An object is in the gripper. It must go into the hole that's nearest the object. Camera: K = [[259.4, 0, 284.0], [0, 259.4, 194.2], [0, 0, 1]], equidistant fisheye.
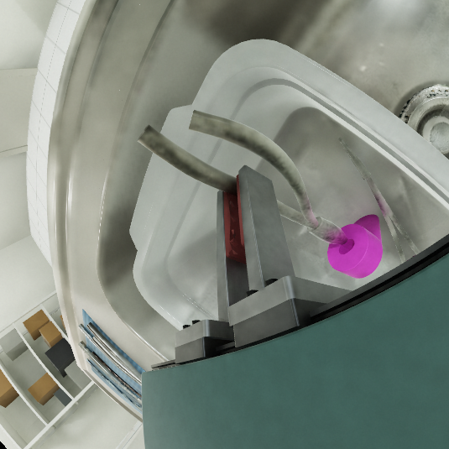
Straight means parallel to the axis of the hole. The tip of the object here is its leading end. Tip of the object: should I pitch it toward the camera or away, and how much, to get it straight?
Toward, 6°
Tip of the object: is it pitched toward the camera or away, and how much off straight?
Away, 6°
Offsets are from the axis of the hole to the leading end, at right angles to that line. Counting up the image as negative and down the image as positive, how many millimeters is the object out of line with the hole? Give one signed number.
-2.6 mm
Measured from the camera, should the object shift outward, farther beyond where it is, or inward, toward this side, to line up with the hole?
Inward
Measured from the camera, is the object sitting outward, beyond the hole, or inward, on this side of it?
Outward
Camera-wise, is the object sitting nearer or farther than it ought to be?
farther
